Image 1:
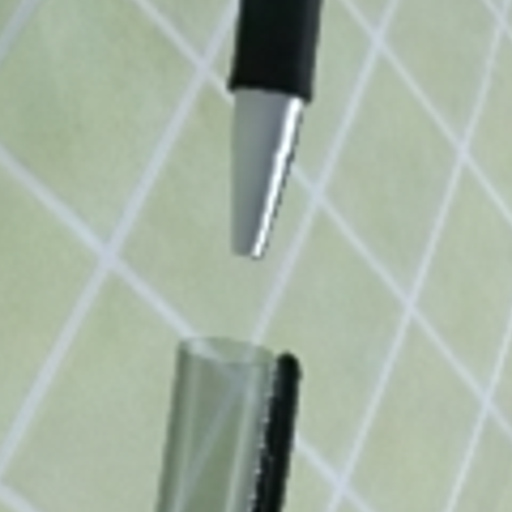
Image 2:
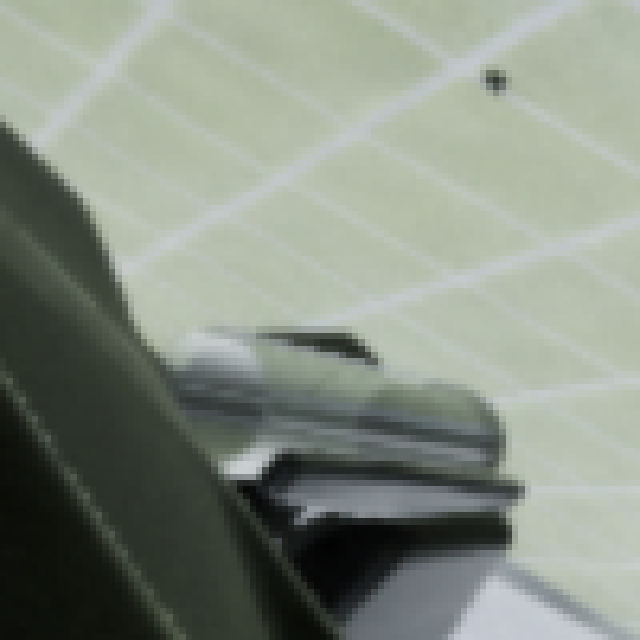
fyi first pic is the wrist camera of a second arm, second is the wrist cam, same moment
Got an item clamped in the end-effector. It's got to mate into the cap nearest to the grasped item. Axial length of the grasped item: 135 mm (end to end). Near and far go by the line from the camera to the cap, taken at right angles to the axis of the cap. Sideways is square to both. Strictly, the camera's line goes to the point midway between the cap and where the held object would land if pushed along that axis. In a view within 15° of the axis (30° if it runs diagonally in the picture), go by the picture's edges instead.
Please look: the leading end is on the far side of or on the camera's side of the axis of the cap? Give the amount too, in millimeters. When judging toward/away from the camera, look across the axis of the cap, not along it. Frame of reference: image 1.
1 mm to the far side
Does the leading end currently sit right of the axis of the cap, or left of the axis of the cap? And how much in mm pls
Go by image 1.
1 mm right
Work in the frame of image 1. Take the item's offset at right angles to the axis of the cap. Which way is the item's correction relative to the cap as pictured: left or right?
Left
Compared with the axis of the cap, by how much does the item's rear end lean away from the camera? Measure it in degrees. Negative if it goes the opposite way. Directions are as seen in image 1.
10.6
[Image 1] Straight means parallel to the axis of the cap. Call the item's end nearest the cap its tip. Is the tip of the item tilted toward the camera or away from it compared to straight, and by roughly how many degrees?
Toward the camera, 10.6°
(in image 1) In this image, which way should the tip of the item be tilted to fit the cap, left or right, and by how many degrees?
Right, 2.2 degrees
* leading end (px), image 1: (246, 257)
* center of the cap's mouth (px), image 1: (226, 350)
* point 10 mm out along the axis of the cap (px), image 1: (240, 247)
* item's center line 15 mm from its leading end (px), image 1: (269, 101)
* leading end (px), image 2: (158, 389)
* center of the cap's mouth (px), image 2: (205, 399)
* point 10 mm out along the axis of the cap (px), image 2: (127, 385)
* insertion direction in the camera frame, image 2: [0.51, 0.16, 0.84]
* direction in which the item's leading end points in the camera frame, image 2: [0.35, 0.20, 0.92]
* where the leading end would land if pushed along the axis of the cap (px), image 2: (227, 401)
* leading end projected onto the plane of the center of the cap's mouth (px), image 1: (234, 347)
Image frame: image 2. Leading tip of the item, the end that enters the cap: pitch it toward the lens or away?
Toward the lens
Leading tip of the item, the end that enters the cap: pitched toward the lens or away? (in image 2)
Away
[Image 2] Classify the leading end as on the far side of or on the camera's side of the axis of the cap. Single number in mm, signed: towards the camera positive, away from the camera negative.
2
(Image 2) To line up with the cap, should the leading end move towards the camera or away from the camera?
away
